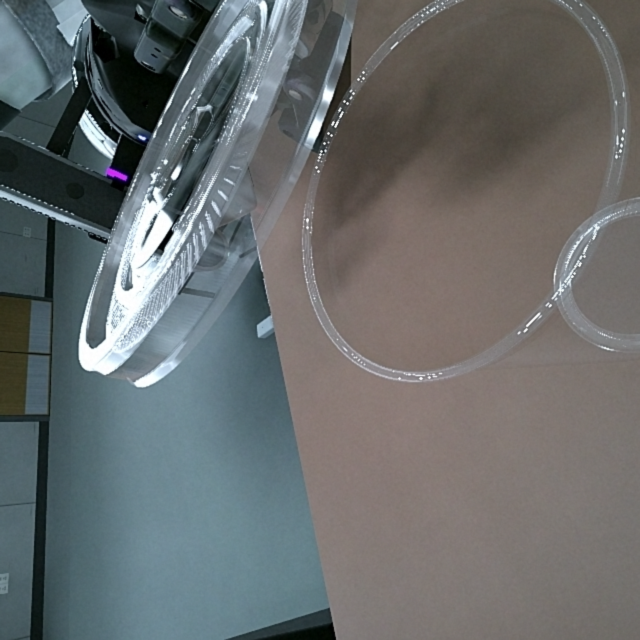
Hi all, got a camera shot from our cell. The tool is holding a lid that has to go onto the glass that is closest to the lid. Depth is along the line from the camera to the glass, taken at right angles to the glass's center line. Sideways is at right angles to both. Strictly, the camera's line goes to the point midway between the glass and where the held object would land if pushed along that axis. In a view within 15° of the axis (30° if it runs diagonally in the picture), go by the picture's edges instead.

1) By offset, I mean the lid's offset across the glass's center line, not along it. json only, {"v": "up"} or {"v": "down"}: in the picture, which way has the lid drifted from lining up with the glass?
{"v": "down"}

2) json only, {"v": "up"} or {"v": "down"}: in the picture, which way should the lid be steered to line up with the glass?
{"v": "up"}

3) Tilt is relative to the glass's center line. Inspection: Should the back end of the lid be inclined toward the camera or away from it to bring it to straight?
The back end should be inclined 10° toward the camera.

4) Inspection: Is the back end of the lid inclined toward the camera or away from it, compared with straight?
The back end is inclined 10° away from the camera.

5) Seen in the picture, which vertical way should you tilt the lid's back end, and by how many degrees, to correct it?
Down, 11°

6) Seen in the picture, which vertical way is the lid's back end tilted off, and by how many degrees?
Up, 11°

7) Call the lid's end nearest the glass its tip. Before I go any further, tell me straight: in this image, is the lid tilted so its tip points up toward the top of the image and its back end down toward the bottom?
No

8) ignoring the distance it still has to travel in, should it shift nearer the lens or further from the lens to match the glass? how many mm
nearer the lens, 15 mm
